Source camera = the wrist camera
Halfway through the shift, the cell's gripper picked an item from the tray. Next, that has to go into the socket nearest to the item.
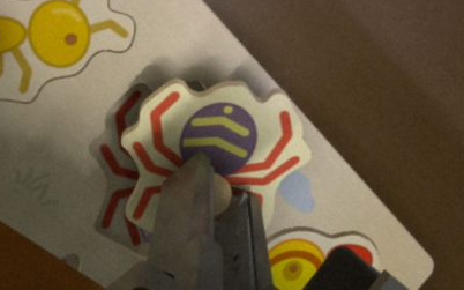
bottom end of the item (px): (213, 162)
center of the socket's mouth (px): (177, 169)
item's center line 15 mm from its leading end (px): (216, 192)
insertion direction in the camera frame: [-0.34, -0.17, 0.93]
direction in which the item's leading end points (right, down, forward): [-0.08, -0.43, 0.90]
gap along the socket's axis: 1.61 cm
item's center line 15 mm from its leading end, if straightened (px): (229, 179)
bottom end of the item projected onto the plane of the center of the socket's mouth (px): (198, 147)

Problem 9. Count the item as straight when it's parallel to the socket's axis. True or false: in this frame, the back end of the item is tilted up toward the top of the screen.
False

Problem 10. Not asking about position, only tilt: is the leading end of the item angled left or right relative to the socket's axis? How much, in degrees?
right, 14°

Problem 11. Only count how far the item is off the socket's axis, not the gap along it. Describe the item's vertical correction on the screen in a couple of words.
Move it down

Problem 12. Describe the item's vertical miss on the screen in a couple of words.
Too far up

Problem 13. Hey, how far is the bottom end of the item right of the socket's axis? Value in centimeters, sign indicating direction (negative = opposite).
+0.77

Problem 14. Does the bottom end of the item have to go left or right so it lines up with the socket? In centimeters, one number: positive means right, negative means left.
-0.77
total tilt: 21°
